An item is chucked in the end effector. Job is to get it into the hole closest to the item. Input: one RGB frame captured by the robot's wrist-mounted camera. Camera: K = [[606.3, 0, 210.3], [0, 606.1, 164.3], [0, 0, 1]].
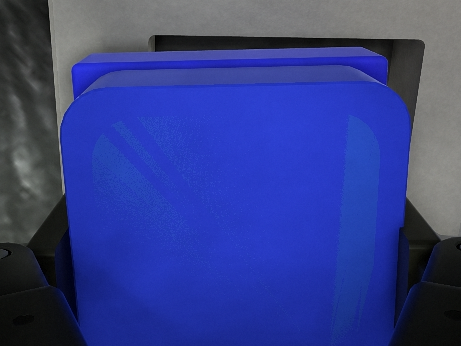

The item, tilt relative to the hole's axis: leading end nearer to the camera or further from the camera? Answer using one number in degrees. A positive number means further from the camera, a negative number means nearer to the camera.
5

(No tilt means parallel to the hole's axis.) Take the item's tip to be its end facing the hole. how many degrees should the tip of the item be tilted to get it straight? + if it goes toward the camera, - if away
+5°

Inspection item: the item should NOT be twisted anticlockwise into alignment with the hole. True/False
True

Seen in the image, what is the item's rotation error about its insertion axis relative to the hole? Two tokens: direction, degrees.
anticlockwise 2
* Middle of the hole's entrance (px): (279, 166)
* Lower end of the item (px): (228, 182)
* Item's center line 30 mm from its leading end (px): (234, 231)
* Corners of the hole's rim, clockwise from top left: (148, 35), (425, 39), (389, 278), (152, 276)
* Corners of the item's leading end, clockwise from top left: (86, 53), (365, 46), (353, 295), (107, 301)
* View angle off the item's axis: 19°
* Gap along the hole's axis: 7 mm
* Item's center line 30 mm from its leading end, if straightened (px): (236, 242)
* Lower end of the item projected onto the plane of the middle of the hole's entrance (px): (227, 170)
